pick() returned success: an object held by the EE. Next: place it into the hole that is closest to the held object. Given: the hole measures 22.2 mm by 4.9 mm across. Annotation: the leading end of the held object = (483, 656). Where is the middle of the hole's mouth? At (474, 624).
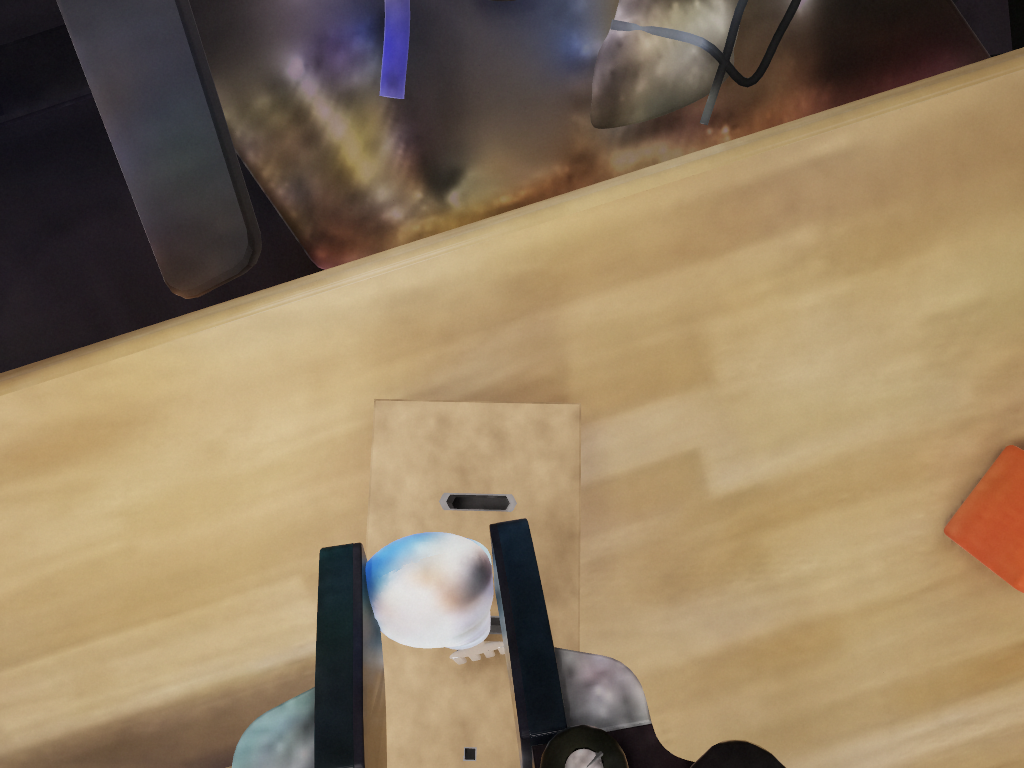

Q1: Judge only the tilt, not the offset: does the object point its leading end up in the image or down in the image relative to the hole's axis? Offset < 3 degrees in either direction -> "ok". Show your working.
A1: Leading end at (483, 656)
50 mm back along its center line: (469, 637)
If it were straight, that would be at (472, 686)
The difference has a component of 47.9 px up in the image
At about 3.87 px/mm, that's 47.9 / 3.87 = 12.4 mm
Its back end leans asin(12.4 / 50) = 14° that way, so its leading end points down in the image
Answer: Down
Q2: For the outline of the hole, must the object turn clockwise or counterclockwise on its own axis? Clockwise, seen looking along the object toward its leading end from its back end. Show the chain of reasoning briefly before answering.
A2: Across its leading end, its midline runs from (457, 662) to (508, 650)
Matched to the hole, that would run from (457, 655) to (509, 657)
So it's rolled about 14° counterclockwise
Answer: Clockwise
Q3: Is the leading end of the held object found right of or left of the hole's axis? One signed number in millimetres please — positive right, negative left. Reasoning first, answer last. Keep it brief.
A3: Leading end at (483, 656), hole at (474, 624)
Gap along the axis ≈ 2.9 mm
Pushed straight in, it lands at (483, 655)
Its miss has a component of 10.1 px right
Scale that way ≈ 2.96 px/mm
Offset = 10.1 / 2.96 = 3.4 mm
Answer: 3.4
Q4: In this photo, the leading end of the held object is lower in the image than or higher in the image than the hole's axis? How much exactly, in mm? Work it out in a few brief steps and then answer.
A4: Leading end at (483, 656), hole at (474, 624)
Gap along the axis ≈ 2.9 mm
Pushed straight in, it lands at (483, 655)
Its miss has a component of 30.7 px down in the image
Scale that way ≈ 3.1 px/mm
Offset = 30.7 / 3.1 = 9.9 mm
Answer: Lower, 9.9 mm
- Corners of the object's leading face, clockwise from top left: (457, 660), (508, 648), (509, 652), (458, 665)
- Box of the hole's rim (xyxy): [441, 616, 506, 632]
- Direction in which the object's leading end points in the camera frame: [0.04, 0.43, 0.90]
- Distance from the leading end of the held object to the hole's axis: 10.5 mm
